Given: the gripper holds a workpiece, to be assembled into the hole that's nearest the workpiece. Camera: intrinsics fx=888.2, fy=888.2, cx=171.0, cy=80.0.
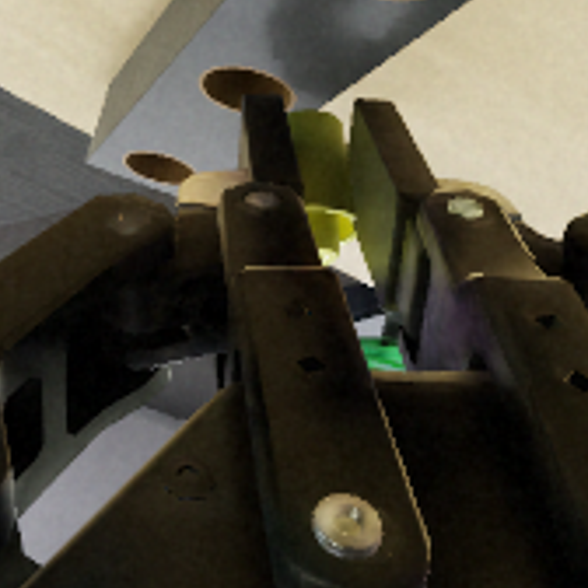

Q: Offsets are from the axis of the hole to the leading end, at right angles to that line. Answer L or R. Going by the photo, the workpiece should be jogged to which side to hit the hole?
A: L
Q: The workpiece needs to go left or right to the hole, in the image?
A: Left
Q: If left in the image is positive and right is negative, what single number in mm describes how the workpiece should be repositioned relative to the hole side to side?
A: +13.7 mm
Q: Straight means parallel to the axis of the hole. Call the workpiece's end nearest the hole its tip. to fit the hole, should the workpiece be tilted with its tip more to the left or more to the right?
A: right
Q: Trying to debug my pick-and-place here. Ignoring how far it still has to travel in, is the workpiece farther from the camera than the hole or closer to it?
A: Closer
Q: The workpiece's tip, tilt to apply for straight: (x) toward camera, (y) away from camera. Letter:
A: x
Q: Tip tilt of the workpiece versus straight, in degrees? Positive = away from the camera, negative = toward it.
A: +7°
